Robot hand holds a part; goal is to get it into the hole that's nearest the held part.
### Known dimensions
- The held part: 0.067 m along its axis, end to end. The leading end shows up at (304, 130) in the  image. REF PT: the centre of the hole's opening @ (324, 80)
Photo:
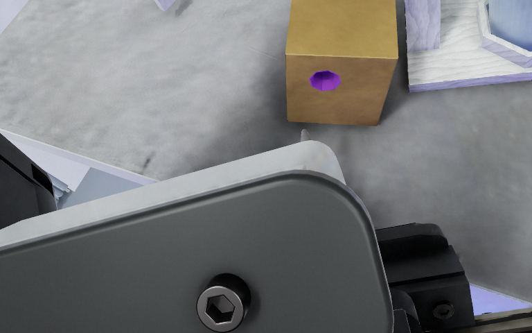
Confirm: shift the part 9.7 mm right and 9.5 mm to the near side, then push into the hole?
Not yet. Swing the part's back end 12 degrees left and 3 degrees to the far side, pivoting on its leading end. Then make that move, and guide it straight in.
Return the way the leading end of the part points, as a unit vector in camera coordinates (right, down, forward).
[-0.09, -0.85, 0.52]
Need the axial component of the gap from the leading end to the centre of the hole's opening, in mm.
27.4
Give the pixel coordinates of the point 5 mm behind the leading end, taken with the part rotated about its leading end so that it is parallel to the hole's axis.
(303, 137)
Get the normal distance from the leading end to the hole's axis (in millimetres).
13.6
